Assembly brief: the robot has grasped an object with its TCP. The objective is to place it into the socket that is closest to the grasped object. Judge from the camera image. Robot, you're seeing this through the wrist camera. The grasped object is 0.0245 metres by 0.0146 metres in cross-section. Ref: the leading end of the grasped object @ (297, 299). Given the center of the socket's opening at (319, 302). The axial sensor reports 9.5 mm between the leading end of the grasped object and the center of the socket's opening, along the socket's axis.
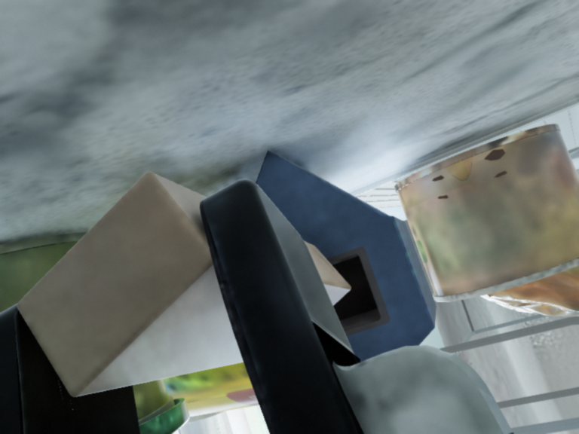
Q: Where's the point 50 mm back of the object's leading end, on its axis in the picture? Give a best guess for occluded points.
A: (206, 291)

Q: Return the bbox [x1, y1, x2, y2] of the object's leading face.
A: [244, 244, 353, 355]

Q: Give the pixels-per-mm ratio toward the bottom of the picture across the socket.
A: 3.8

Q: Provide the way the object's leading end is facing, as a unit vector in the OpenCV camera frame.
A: [0.31, 0.17, 0.94]

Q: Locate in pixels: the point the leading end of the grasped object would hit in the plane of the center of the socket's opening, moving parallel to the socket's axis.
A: (306, 295)

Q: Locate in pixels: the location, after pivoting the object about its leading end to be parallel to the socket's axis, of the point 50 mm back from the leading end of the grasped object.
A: (218, 333)

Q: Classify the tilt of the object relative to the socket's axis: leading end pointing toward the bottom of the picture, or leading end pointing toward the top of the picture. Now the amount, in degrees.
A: Down, 8°

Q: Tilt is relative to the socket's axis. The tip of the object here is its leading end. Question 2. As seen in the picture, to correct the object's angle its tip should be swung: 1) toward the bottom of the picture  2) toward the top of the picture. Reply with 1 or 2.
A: 2

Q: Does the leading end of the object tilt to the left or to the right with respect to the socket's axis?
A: Right

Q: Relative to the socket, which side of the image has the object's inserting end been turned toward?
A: Right

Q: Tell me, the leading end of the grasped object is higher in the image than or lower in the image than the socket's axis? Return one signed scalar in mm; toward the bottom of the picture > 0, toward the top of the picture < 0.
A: -1.7

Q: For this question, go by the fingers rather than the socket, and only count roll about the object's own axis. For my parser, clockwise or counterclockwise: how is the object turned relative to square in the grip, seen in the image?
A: counterclockwise

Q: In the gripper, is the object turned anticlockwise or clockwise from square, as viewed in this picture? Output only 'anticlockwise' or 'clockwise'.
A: anticlockwise

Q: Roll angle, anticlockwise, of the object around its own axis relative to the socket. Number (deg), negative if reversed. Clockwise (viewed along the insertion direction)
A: 24
